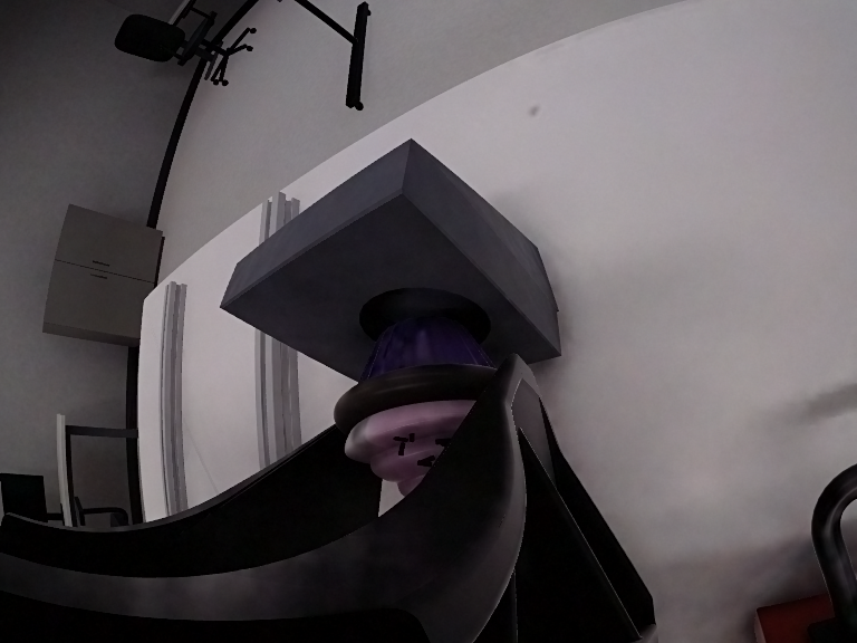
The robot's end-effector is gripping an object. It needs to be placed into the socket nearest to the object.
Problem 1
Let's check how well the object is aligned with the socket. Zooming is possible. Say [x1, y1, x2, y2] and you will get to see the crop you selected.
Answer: [300, 220, 570, 490]
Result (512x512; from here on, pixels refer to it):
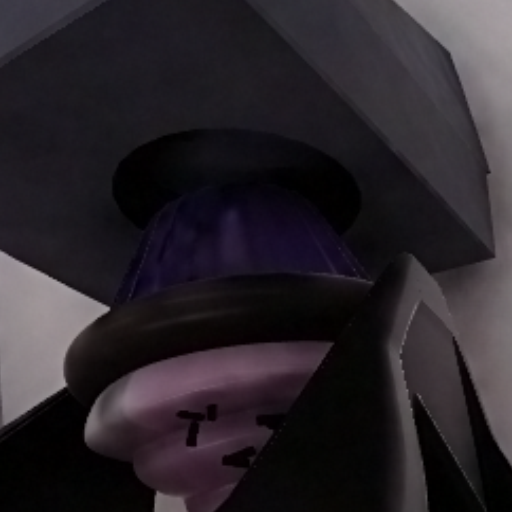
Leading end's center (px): (232, 226)
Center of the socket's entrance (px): (235, 202)
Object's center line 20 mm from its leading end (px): (245, 336)
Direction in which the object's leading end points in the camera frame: [-0.11, -0.84, 0.53]
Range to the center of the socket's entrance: 12.5 cm
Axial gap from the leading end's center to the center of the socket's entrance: 0.2 cm
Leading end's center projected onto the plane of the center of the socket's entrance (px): (233, 213)
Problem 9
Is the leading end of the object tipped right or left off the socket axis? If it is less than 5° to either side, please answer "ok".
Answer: Left
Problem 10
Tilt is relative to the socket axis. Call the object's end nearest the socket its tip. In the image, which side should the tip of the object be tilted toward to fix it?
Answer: Right
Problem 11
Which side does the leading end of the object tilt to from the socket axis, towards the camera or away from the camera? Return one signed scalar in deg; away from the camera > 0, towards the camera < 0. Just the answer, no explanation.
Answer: 1
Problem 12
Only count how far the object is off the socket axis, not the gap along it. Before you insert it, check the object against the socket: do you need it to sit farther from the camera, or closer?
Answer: Closer
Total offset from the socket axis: 0.4 cm
